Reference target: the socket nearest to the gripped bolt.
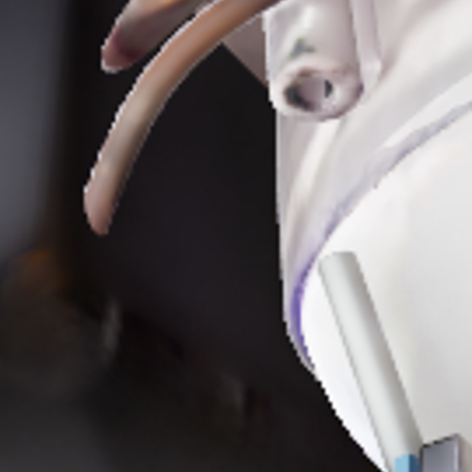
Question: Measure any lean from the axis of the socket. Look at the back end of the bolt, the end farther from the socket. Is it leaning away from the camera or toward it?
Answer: Away
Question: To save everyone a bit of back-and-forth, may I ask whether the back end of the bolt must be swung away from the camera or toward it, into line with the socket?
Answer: Toward
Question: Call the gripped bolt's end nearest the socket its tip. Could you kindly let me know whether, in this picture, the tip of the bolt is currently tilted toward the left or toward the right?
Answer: The tip is tilted toward the left.
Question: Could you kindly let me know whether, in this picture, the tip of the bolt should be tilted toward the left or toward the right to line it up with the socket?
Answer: The tip should be tilted toward the right.
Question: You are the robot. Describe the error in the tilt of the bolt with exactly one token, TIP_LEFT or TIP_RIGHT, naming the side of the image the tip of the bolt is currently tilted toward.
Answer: TIP_LEFT
